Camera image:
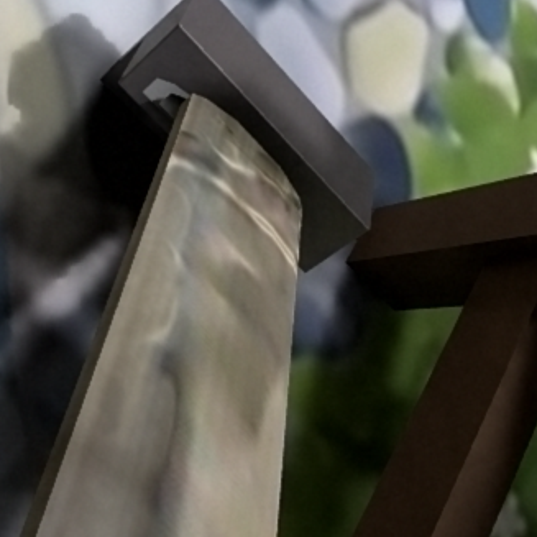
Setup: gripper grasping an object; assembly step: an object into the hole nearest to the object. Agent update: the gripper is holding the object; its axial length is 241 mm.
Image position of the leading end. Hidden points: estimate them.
[247, 154]
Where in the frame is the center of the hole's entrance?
[226, 152]
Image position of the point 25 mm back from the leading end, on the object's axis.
[240, 190]
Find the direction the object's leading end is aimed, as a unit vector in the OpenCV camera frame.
[0.14, -0.58, 0.80]
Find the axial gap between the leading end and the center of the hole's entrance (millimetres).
7.3 mm
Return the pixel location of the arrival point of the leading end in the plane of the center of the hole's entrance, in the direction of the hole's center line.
[251, 142]
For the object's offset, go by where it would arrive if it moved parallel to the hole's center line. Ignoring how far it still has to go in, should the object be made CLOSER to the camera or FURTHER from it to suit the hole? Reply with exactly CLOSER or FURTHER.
FURTHER
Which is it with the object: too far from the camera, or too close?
Too close to the camera, 5.4 mm.
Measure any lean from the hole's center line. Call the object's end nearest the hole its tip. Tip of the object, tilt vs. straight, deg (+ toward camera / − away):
-5°
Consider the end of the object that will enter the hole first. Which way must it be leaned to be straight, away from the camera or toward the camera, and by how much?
Toward the camera, 5°
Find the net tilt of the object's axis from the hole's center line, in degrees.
5°
